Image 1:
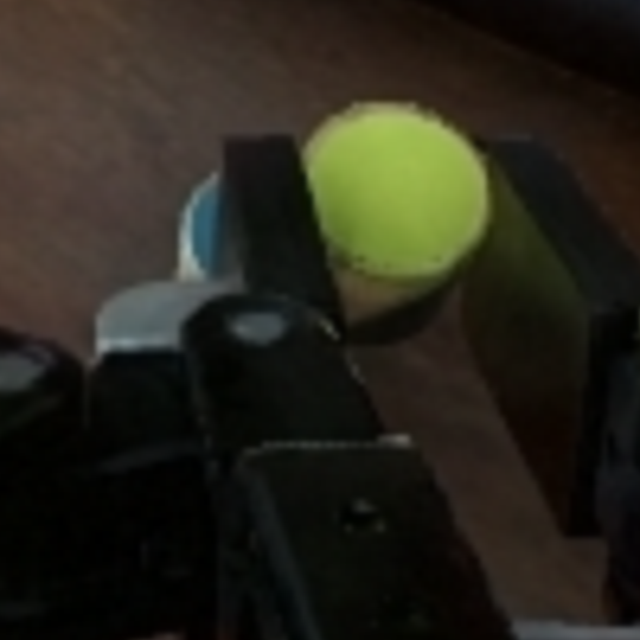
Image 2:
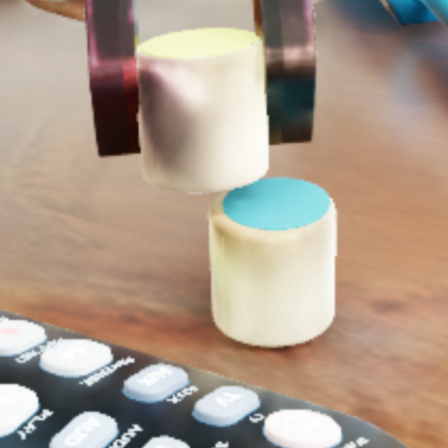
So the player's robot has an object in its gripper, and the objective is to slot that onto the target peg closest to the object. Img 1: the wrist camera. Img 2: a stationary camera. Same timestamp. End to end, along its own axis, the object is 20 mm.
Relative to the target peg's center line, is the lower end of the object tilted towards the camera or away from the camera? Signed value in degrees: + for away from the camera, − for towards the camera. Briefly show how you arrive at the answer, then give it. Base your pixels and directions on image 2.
Lower end at [205, 173]
10 mm back along its center line: [201, 107]
If it were straight, that would be at [203, 110]
The difference has a component of 4.1 px away from the camera
At about 2.89 px/mm, that's 4.1 / 2.89 = 1.4 mm
Its rear end leans asin(1.4 / 10) = 8° that way, so its lower end points towards the camera
Answer: -8

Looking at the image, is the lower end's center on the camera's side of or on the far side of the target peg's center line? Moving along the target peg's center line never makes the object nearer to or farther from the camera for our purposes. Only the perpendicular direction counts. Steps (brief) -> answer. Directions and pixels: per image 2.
Image 2: lower end at [205, 173], target peg at [271, 204]
Image 1: lower end at [363, 264], target peg at [268, 226]
Let g be the gap along the axis, d the offset away from image 2's camera, and s the offset to the right in image 2
s ≈ -9.3 mm
In image 2 it looks 4.8 mm out along the axis: 0.88 g + 0.47 d + 0.01 s = 4.8
In image 1 it looks -2.2 mm out along the axis: 0.53 g - 0.84 d - 0.14 s = -2.2
Solving: g = 2.5 mm, d = 5.7 mm
Answer: far side
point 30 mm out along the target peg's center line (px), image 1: [295, 56]
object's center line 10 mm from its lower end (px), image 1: [379, 225]
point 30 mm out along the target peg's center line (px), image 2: [268, 3]
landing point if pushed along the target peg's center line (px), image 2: [206, 189]
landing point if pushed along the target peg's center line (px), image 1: [360, 276]

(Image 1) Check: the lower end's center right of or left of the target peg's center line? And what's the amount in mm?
10.4 mm right

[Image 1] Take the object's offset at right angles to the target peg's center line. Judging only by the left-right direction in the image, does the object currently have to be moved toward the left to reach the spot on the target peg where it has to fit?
Yes
